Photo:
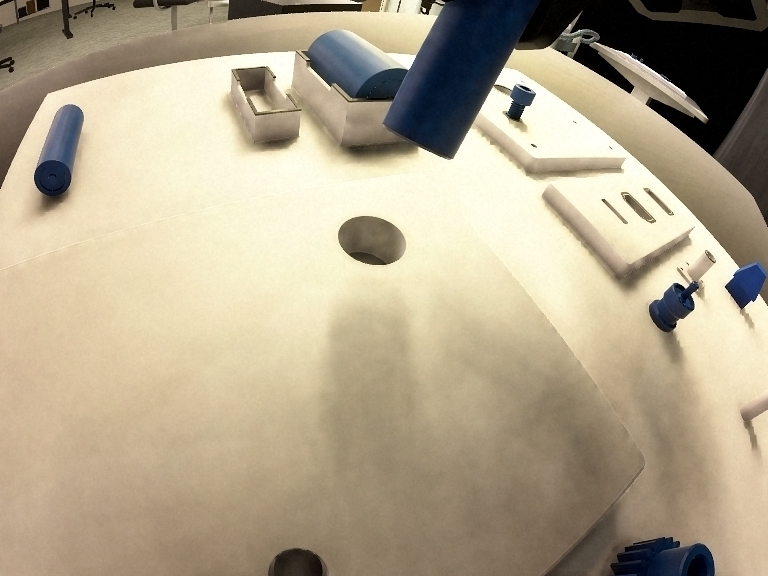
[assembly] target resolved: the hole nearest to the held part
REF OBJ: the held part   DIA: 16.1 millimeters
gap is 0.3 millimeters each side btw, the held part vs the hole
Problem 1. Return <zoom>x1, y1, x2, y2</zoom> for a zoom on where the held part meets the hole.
<zoom>230, 0, 620, 390</zoom>
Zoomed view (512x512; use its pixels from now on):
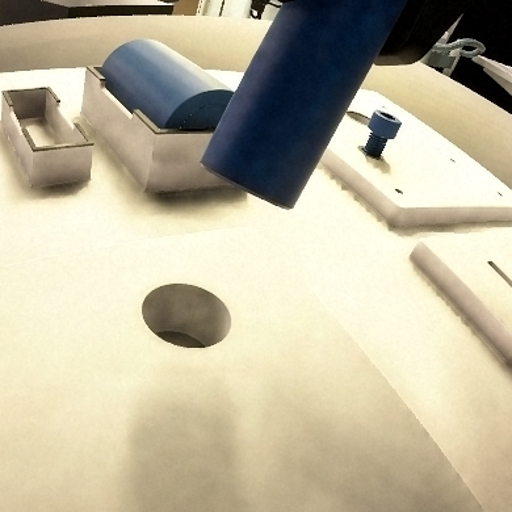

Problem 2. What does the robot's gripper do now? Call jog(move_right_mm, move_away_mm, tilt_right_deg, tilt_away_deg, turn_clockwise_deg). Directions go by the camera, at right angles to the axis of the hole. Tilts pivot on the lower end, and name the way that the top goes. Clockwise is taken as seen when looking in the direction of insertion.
jog(-3.3, -2.3, -10, -22, 0)
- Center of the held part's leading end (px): [245, 186]
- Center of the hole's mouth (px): [187, 313]
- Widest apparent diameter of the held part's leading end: 105 px
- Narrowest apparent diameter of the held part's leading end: 8 px
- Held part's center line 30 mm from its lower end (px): [333, 22]
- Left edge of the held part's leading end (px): [198, 163]
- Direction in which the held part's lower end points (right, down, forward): [-0.43, 0.78, 0.44]
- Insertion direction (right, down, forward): [-0.21, 0.61, 0.76]
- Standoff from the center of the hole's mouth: 27 mm
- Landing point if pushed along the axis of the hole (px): [206, 310]
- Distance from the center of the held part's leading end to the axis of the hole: 4 mm
